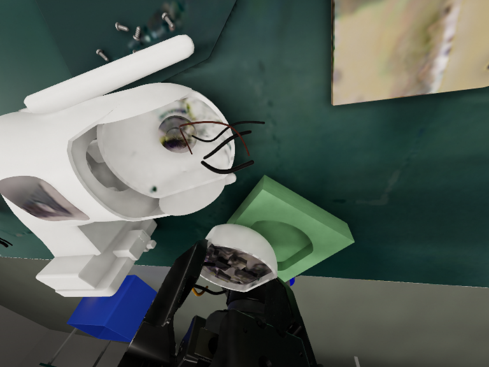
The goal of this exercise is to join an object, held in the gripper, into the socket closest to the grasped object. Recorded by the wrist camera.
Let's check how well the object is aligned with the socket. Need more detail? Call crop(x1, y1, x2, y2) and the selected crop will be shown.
crop(100, 87, 380, 367)
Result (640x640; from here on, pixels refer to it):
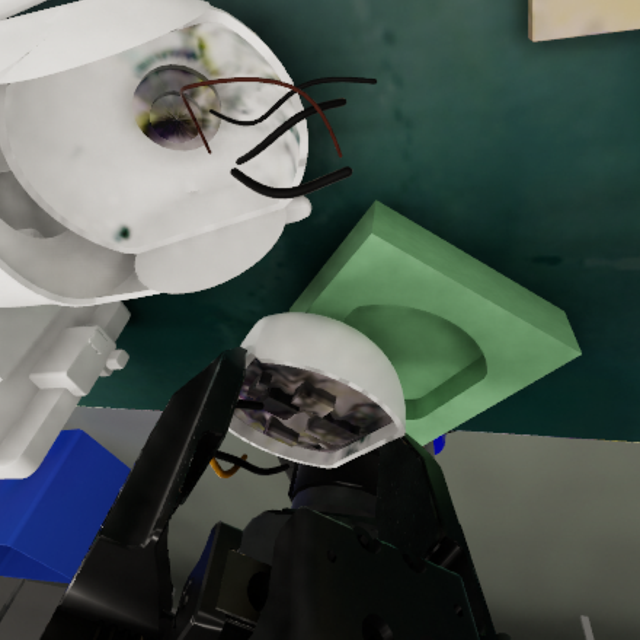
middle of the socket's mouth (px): [391, 368]
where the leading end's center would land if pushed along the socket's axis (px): [319, 345]
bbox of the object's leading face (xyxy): [249, 309, 387, 394]

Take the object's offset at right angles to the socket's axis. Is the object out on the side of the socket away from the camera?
No

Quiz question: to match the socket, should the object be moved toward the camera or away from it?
Away from it
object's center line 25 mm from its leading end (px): [301, 412]
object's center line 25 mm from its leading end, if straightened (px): [304, 410]
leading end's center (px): [316, 356]
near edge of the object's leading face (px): [317, 311]
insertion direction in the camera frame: [0.16, -0.56, 0.81]

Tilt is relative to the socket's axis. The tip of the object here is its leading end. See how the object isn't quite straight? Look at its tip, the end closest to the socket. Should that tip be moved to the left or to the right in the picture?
Left

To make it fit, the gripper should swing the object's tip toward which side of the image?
Left

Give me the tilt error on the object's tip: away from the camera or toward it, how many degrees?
Toward the camera, 4°

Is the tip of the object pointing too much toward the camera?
Yes
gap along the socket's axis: 5.9 mm
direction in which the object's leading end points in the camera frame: [0.21, -0.62, 0.76]
